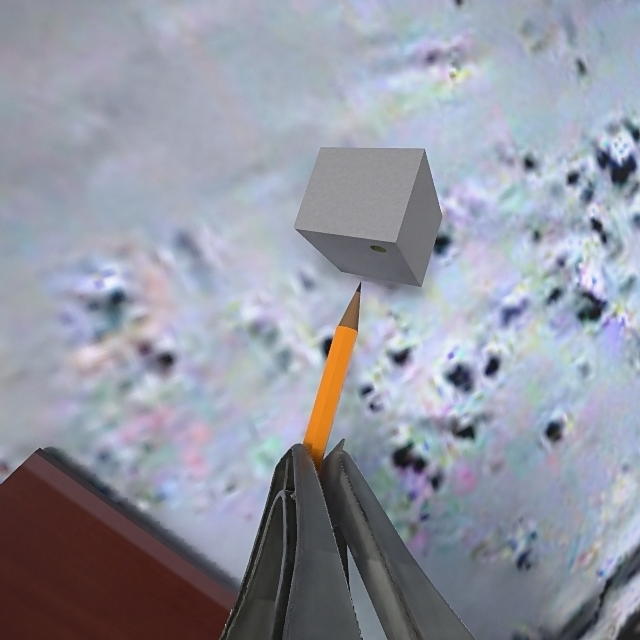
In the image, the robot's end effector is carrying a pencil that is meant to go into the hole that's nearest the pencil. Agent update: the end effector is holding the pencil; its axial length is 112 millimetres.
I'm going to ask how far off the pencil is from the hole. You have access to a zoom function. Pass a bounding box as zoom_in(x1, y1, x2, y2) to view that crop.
zoom_in(280, 180, 470, 370)
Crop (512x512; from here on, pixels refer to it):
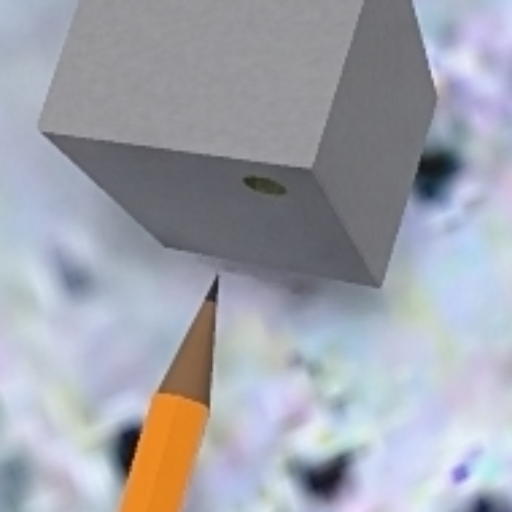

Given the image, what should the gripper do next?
Tilt the pencil's back end 5 deg to the far side, pivoting on its leading end. Shift the pencil 2.3 mm right and 4.8 mm to the far side. Then guide it straight in.
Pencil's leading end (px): [218, 273]
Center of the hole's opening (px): [264, 185]
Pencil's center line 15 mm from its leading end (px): [186, 387]
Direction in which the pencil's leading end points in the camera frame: [0.28, -0.94, 0.19]
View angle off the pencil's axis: 72 deg
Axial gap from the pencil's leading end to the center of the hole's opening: 14.0 mm
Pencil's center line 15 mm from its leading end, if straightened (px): [182, 387]
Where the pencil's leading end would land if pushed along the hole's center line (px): [251, 169]
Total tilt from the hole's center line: 6 deg
